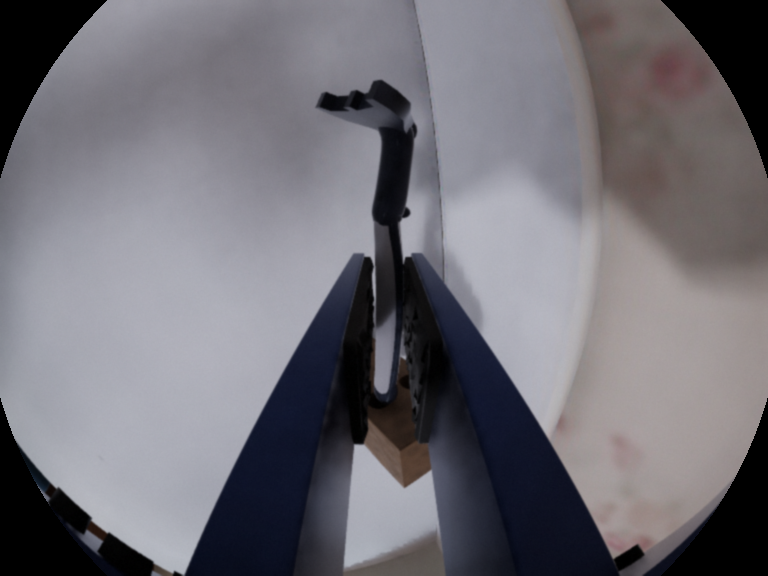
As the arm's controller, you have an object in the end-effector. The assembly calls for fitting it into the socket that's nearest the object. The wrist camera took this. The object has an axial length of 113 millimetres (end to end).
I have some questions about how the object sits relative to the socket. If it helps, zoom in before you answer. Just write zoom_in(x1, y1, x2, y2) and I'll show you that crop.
zoom_in(330, 310, 450, 430)
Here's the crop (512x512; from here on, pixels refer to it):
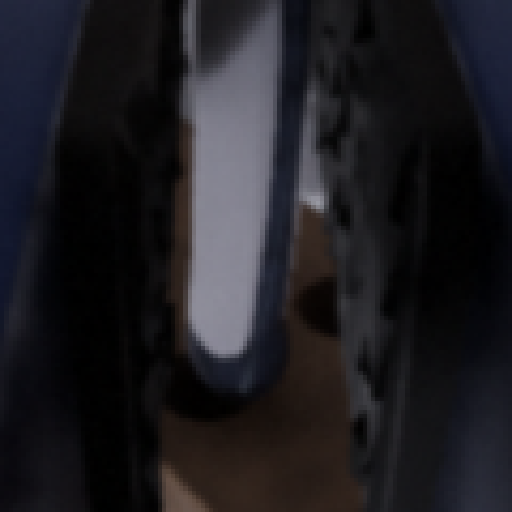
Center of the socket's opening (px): (205, 383)
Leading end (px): (237, 372)
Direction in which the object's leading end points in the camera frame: [-0.01, 0.82, 0.57]
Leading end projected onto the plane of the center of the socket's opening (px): (239, 384)
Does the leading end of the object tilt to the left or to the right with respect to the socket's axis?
Left
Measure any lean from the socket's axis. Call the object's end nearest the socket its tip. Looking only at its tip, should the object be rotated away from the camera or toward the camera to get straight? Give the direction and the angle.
Toward the camera, 14.9°
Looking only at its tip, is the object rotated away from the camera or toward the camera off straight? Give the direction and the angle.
Away from the camera, 14.9°
